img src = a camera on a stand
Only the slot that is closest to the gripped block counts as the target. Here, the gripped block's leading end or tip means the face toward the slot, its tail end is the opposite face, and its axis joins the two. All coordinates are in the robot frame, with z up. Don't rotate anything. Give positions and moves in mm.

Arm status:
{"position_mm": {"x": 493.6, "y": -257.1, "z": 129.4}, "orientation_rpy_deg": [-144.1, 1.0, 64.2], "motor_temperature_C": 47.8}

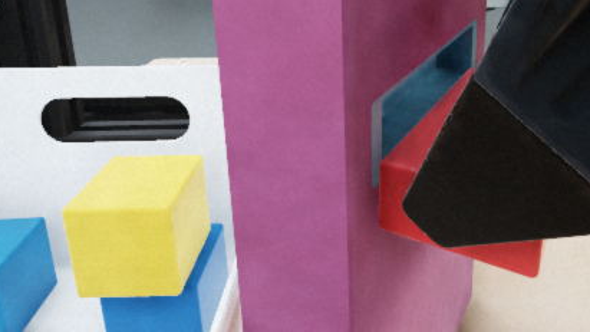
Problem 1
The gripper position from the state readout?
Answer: {"x": 493.6, "y": -257.1, "z": 129.4}
